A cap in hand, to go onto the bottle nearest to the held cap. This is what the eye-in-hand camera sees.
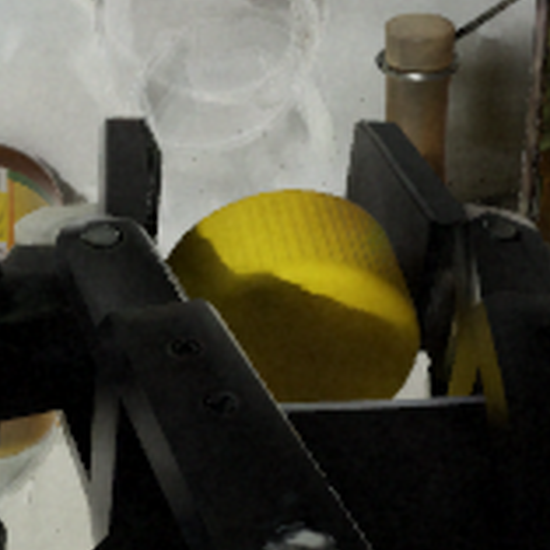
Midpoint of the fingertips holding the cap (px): (247, 169)
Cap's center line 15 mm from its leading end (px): (295, 361)
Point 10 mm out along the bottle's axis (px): (259, 212)
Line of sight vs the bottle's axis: 35.8°
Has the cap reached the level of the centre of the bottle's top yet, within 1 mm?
No
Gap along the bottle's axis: 15.8 mm
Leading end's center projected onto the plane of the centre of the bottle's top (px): (258, 222)
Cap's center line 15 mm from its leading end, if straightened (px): (296, 361)
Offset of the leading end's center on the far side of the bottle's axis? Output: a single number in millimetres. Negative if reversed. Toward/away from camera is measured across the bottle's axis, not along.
9.6
